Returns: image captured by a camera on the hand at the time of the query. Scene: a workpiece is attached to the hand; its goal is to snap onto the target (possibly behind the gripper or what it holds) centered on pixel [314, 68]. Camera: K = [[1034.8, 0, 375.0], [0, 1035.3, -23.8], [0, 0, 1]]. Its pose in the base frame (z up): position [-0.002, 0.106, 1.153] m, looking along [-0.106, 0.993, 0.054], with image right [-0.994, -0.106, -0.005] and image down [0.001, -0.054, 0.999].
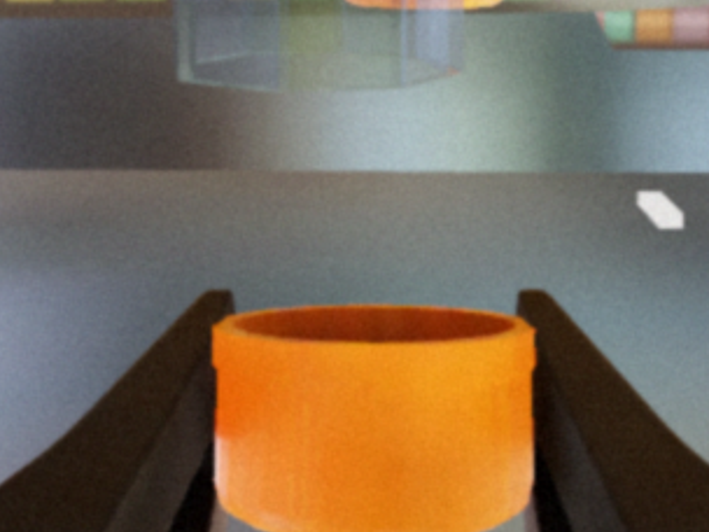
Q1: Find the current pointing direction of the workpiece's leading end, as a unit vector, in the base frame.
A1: [-0.03, 0.25, -0.97]

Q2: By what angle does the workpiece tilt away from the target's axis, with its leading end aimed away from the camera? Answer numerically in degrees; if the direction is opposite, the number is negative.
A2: 15

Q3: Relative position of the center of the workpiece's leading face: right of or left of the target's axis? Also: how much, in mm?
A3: right, 5.6 mm

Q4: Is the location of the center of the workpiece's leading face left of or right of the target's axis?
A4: right

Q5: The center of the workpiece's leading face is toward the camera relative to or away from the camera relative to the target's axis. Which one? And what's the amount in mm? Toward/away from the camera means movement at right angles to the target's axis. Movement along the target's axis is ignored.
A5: away, 8.3 mm

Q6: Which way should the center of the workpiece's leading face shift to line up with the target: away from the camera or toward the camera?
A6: toward

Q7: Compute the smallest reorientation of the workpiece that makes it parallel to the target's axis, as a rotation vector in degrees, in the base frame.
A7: [-15, -2, 0]

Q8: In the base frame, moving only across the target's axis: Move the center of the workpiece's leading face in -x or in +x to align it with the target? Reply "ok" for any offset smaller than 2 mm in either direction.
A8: +x

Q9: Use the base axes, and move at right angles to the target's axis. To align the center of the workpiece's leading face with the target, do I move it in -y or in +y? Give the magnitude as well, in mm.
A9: -y, 7.8 mm

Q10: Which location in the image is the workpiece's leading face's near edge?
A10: (379, 346)

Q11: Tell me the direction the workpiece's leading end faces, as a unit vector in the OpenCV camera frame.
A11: [0.00, -0.98, 0.20]

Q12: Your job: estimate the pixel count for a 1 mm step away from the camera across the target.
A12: 1.6

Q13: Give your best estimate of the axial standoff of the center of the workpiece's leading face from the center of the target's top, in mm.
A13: 26.4 mm

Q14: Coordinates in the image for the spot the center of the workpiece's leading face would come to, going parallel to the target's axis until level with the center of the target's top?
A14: (375, 56)
